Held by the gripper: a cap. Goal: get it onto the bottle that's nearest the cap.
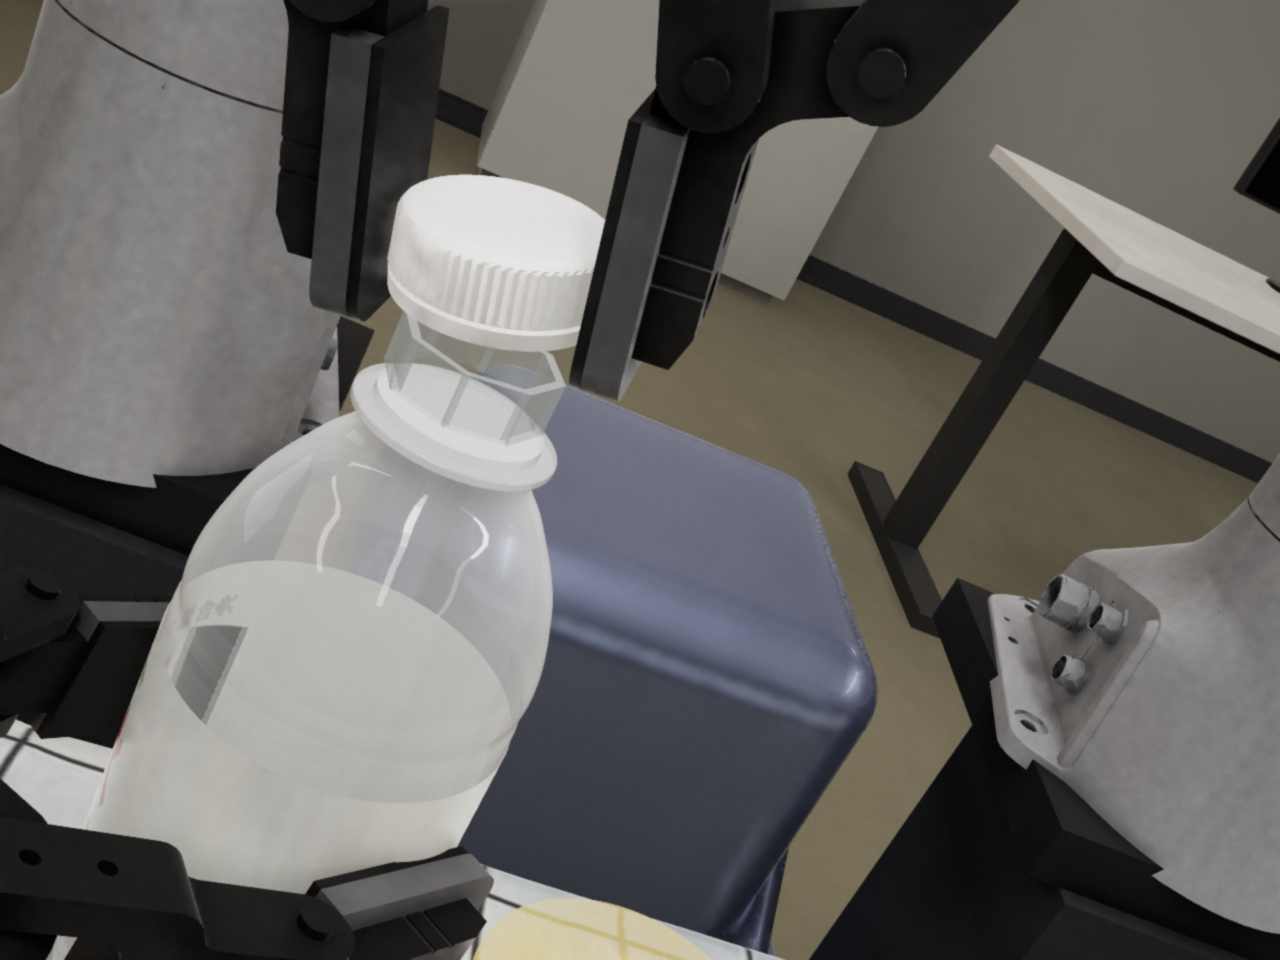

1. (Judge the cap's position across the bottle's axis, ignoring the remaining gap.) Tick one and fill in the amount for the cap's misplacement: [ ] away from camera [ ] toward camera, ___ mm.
Toward camera, 2.5 mm

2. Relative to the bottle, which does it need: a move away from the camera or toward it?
away

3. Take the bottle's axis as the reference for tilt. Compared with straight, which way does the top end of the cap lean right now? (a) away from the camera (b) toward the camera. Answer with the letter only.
b

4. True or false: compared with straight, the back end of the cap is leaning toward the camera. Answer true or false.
true

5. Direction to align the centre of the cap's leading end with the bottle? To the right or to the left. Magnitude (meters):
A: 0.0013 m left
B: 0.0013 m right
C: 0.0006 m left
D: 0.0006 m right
B

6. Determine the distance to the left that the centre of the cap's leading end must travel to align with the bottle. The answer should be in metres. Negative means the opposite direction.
-0.0013

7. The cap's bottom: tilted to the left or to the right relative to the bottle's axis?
right

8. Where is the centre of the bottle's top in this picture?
(484, 346)

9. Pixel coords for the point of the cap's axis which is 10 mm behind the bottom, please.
(508, 231)

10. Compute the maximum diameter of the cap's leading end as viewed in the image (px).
219

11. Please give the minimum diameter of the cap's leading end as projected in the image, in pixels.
93

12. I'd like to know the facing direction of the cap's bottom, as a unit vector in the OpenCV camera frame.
[-0.22, 0.83, 0.51]

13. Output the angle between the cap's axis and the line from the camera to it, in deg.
65

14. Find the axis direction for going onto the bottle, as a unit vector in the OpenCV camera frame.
[-0.43, 0.81, 0.40]

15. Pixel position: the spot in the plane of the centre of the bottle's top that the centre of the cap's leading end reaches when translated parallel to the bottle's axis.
(473, 349)

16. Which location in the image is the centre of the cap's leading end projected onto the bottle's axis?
(506, 298)

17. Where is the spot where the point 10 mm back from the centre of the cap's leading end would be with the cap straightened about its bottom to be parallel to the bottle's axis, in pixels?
(525, 234)
